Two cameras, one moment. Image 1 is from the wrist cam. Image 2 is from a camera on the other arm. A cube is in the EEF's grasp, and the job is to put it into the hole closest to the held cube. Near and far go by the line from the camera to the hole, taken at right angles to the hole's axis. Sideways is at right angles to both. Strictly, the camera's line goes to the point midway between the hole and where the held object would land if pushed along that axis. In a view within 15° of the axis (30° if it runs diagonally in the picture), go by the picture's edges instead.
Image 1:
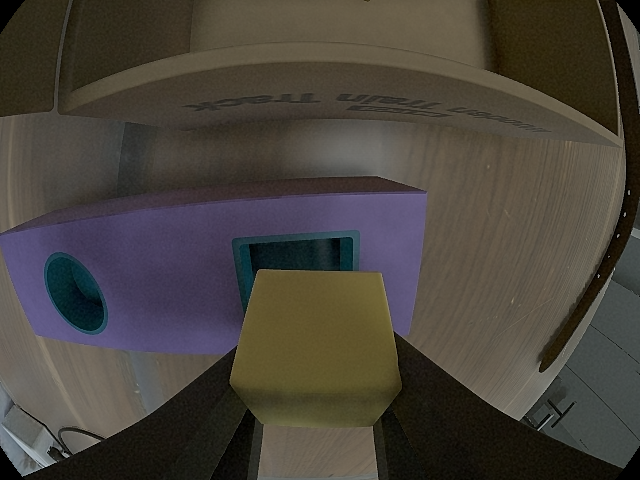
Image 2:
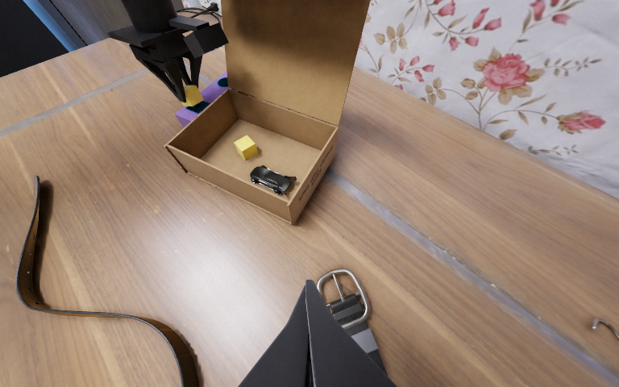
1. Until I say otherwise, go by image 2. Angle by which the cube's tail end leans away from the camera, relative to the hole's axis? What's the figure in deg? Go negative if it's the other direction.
20
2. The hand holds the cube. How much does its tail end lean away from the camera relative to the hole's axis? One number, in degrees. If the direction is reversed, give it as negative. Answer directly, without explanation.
20
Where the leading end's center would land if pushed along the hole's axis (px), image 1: [314, 290]
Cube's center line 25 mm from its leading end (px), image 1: [315, 411]
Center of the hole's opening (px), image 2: [197, 105]
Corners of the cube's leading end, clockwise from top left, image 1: [257, 267], [381, 269], [365, 336], [272, 334]
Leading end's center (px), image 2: [193, 103]
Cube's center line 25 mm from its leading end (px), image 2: [185, 88]
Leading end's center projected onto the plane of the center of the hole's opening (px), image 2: [196, 107]
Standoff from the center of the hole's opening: 8 mm
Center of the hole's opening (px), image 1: [299, 291]
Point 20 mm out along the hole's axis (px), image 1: [306, 341]
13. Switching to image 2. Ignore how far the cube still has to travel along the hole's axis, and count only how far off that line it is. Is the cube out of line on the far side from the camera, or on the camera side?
On the camera side, 2 mm.
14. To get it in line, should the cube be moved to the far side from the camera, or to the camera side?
To the far side from the camera, 2 mm.
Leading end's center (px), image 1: [319, 308]
